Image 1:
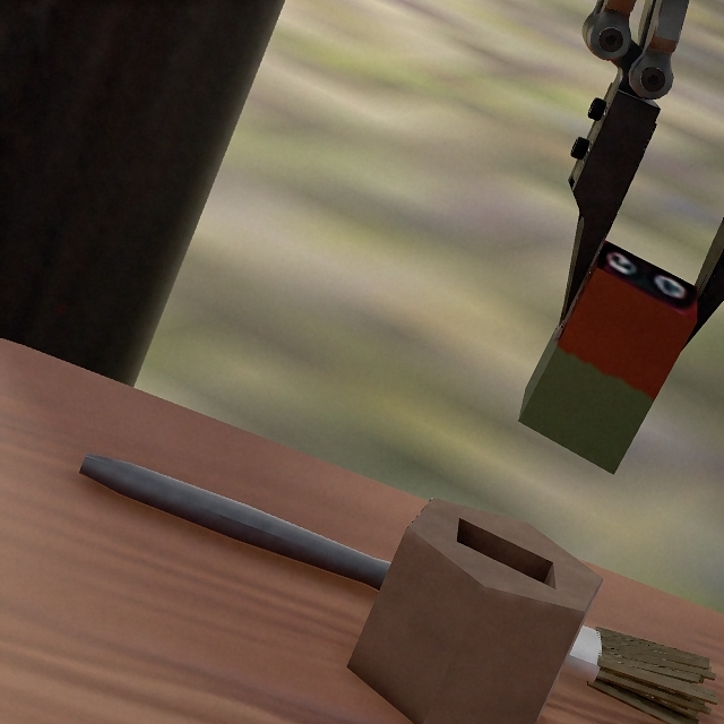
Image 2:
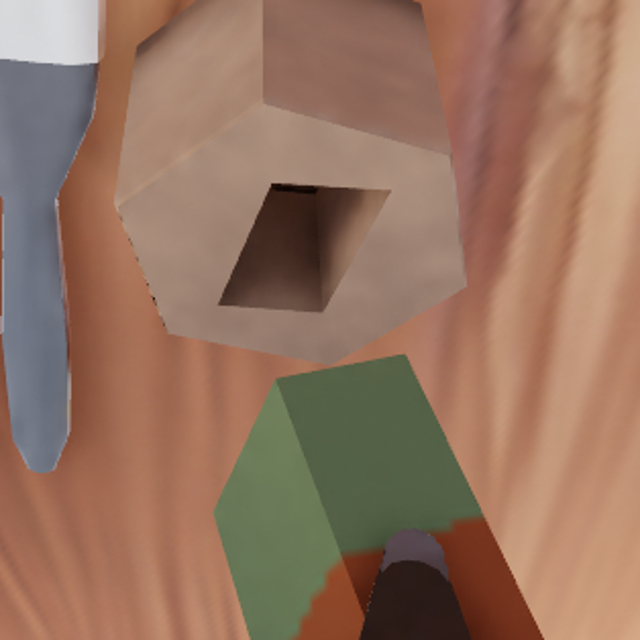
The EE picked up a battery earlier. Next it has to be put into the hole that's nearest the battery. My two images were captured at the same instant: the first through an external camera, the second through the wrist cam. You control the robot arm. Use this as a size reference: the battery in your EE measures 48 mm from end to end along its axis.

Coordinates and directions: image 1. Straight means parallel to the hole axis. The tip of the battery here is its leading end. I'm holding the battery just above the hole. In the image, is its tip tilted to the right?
No
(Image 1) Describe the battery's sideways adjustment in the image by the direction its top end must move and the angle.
Left, 3°
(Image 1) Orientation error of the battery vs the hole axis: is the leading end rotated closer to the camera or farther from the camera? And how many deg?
farther, 15 degrees
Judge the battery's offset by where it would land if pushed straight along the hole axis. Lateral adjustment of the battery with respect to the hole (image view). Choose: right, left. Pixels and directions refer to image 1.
Left
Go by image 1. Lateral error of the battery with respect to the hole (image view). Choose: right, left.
Right
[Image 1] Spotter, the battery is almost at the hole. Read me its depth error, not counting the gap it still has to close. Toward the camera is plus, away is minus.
-1.0 mm
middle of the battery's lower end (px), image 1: [569, 430]
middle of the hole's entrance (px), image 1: [506, 553]
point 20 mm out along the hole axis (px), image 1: [538, 483]
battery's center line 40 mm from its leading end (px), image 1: [635, 303]
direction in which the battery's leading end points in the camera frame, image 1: [-0.35, 0.77, 0.54]
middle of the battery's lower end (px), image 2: [306, 434]
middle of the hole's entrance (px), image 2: [301, 249]
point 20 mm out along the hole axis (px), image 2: [305, 351]
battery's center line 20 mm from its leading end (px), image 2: [358, 573]
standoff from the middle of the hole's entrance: 35.3 mm
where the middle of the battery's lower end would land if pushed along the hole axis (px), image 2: [298, 240]
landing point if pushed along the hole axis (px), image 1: [513, 554]
